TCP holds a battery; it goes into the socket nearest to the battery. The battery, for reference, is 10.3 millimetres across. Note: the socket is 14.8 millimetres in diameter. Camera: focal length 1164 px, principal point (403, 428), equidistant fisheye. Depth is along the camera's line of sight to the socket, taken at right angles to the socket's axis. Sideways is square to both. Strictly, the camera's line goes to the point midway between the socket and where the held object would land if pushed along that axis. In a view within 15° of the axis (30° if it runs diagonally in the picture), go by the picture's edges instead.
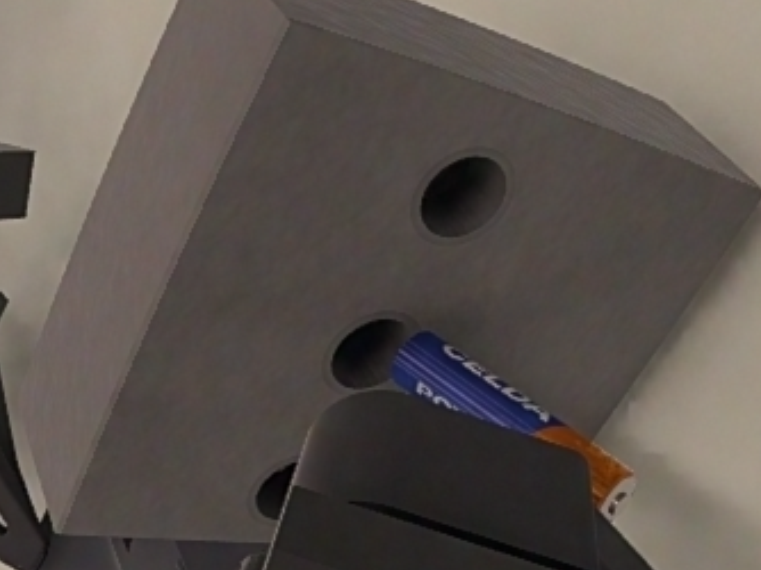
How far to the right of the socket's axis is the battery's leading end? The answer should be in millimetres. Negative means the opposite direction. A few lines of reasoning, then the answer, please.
Leading end at (411, 356), socket at (372, 354)
Gap along the axis ≈ 3.1 mm
Pushed straight in, it lands at (403, 344)
Its miss has a component of 31.3 px to the right
Scale that way ≈ 6.07 px/mm
Offset = 31.3 / 6.07 = 5.2 mm
=> 5.2
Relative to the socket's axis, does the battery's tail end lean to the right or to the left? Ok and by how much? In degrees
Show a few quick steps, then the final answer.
Leading end at (411, 356)
30 mm back along its center line: (548, 453)
If it were straight, that would be at (495, 483)
The difference has a component of 62.0 px to the right
At about 6.68 px/mm, that's 62.0 / 6.68 = 9.3 mm
Its tail end leans asin(9.3 / 30) = 18° that way, so its leading end points to the left
=> 18 deg right
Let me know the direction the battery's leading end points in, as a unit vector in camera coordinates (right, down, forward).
[-0.69, -0.52, 0.51]
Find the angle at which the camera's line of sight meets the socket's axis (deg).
47
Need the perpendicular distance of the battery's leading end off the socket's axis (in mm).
5.5
